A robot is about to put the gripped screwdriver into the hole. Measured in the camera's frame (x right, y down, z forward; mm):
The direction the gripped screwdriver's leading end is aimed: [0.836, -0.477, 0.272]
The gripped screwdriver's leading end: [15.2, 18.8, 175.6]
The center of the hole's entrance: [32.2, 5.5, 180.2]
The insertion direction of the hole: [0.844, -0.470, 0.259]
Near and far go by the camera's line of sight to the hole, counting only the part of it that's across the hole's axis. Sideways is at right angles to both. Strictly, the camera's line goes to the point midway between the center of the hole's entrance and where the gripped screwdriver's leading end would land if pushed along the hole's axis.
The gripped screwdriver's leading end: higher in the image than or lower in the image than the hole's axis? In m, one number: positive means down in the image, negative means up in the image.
+0.003
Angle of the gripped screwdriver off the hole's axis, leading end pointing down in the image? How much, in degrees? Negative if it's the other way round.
-1
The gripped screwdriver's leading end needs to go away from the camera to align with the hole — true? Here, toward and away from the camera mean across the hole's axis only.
No
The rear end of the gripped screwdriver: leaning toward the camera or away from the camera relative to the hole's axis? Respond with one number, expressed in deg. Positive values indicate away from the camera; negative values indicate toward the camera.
-1
